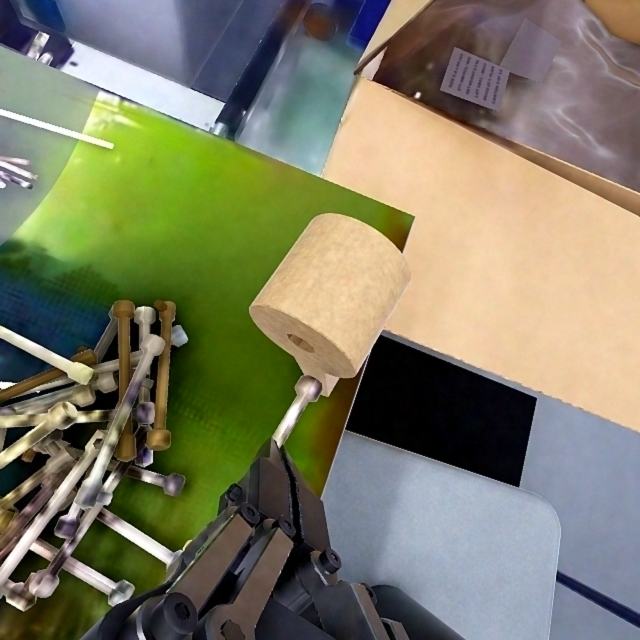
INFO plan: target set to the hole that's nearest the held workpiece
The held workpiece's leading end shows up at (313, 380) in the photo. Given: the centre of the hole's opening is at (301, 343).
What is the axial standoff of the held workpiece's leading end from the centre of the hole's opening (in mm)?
12 mm
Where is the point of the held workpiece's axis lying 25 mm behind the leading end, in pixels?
(283, 431)
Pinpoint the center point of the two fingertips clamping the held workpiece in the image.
(271, 440)
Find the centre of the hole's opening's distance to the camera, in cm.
20.7 cm
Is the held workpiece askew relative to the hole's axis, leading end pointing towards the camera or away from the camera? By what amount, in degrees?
away, 4 deg
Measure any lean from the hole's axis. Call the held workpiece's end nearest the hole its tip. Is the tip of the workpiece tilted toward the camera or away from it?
away
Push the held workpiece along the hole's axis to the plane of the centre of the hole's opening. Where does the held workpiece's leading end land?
(327, 357)
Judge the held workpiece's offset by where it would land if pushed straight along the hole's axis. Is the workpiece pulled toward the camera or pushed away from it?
pulled
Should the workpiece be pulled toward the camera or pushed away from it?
pushed
